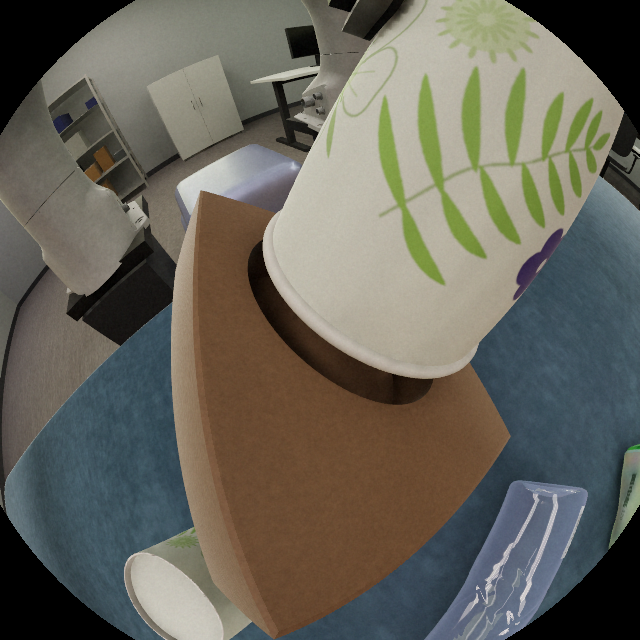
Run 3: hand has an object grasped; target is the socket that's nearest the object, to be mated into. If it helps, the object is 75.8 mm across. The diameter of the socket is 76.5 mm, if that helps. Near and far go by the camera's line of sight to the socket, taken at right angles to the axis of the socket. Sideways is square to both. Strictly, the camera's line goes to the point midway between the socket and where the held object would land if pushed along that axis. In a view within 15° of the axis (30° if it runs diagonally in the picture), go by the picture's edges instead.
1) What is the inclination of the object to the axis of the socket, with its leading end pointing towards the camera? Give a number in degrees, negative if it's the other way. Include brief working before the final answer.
If it were straight, the object would be seen about 74° from end-on
It's seen about 59° from end-on
Its tail end leans 74 - 59 = 15° closer to the camera, so its leading end points farther from the camera
=> -15
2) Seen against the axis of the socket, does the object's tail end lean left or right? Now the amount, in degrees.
left, 6°
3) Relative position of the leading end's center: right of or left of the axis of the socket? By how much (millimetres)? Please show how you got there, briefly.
Leading end at (384, 271), socket at (355, 303)
Gap along the axis ≈ 15.1 mm
Pushed straight in, it lands at (356, 303)
Its miss has a component of 0.9 px right
Scale that way ≈ 2.96 px/mm
Offset = 0.9 / 2.96 = 0.3 mm
=> right, 0.3 mm
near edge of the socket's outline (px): (302, 362)
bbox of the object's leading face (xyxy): [263, 207, 475, 381]
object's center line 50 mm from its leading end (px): (474, 128)
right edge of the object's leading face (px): (474, 343)
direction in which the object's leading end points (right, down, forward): [-0.32, 0.59, 0.74]
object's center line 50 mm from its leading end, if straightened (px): (487, 150)
